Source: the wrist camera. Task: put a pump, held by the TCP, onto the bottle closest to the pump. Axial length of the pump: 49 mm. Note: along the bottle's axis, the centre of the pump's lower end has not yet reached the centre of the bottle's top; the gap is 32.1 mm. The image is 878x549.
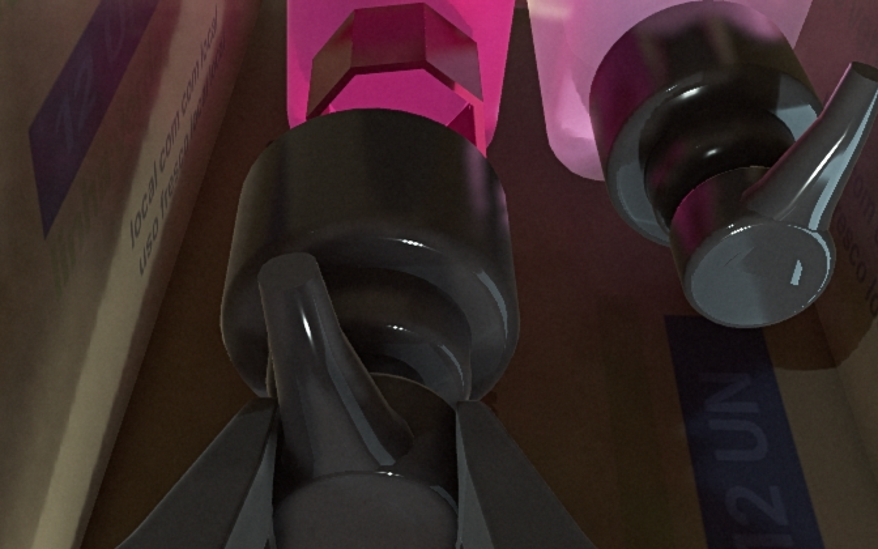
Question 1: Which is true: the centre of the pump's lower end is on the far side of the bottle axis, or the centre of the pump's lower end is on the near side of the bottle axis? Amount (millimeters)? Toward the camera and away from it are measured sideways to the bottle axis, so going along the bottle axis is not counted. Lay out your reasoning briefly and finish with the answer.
Leading end at (373, 222), bottle at (397, 141)
Gap along the axis ≈ 32.1 mm
Pushed straight on, it lands at (377, 96)
Its miss has a component of 44.8 px to the near side
Scale that way ≈ 5.56 px/mm
Offset = 44.8 / 5.56 = 8.1 mm
Final answer: 8.1 mm to the near side

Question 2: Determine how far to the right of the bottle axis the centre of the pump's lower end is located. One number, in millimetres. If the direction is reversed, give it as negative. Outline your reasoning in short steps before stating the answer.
Leading end at (373, 222), bottle at (397, 141)
Gap along the axis ≈ 32.1 mm
Pushed straight on, it lands at (377, 96)
Its miss has a component of 20.7 px left
Scale that way ≈ 6.42 px/mm
Offset = 20.7 / 6.42 = 3.2 mm
Final answer: -3.2

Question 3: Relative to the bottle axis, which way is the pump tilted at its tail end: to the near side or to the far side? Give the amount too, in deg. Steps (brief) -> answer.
If it were straight, the pump would be seen about 37° from end-on
It's seen about 38° from end-on
Its tail end leans 38 - 37 = 1° to the far side, so its leading end points to the near side
Final answer: 1° to the far side
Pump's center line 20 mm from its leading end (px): (370, 328)
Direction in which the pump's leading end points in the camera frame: [0.00, -0.68, 0.73]
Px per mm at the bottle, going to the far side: 5.4
